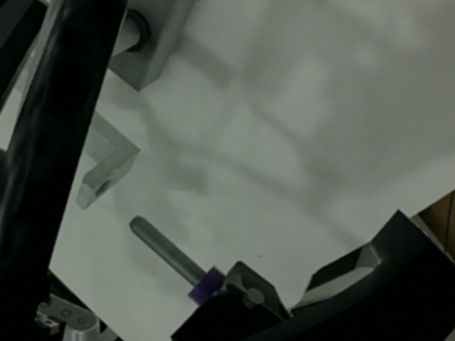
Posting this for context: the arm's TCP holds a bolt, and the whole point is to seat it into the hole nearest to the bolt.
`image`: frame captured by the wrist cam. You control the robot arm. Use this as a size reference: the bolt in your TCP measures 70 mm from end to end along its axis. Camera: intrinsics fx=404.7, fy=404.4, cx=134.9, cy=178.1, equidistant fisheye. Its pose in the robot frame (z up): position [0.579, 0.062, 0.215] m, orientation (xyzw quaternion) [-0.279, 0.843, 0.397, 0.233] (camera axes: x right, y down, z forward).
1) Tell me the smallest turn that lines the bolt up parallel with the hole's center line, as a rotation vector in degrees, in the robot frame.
[0, -2, -5]

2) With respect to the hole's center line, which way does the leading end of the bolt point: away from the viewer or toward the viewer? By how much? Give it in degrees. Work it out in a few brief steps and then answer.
If it were straight, the bolt would be seen about 84° from end-on
It's seen about 79° from end-on
Its rear end leans 84 - 79 = 5° toward the viewer, so its leading end points away from the viewer
=> away, 5 degrees

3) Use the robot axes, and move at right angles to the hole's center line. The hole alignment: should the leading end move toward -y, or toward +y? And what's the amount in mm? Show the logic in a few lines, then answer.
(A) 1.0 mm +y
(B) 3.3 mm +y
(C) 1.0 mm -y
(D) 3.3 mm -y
Move toward the bottom of the picture ≈ -1.8 mm, along [0.00, 0.52, 0.85]
Move away from the viewer ≈ -2.8 mm, along [0.00, 0.85, -0.52]
y: -1.8 × 0.52 + -2.8 × 0.85 = -3.3 mm
=> D

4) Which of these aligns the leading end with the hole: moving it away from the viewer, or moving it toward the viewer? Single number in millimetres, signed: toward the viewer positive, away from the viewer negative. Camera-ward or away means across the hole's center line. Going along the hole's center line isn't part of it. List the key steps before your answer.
Leading end at (133, 220), hole at (103, 187)
Gap along the axis ≈ 18.4 mm
Pushed straight in, it lands at (101, 191)
Its miss has a component of 1.4 px away from the viewer
Scale that way ≈ 0.49 px/mm
Offset = 1.4 / 0.49 = 2.9 mm
=> 2.9

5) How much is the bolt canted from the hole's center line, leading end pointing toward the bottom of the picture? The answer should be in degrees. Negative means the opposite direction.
0

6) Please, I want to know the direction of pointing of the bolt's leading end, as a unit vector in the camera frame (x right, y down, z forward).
[-0.73, -0.63, 0.26]

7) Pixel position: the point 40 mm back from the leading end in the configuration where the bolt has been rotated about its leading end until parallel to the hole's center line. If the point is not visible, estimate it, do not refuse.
(203, 283)

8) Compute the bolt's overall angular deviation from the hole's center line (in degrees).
5 degrees
